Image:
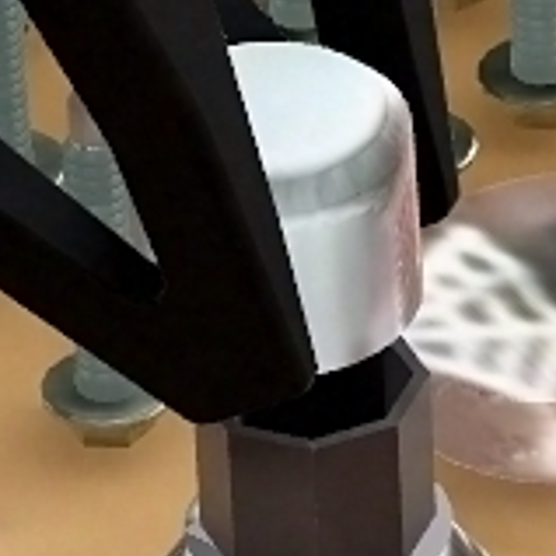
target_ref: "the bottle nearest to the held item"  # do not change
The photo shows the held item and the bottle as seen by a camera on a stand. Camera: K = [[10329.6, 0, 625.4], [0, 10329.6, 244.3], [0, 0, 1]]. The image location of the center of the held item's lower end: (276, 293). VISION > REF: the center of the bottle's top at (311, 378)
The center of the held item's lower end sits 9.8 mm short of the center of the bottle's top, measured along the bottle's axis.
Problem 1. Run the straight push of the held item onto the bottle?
Not yet. Shift the held item 2.8 mm right. Then slide it straight on.
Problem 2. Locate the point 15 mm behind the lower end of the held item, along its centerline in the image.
(269, 160)
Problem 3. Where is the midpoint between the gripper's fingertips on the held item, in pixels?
(332, 314)
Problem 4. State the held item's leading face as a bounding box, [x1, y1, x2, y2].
[129, 207, 423, 382]
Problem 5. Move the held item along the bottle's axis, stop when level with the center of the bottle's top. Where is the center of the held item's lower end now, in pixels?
(280, 380)
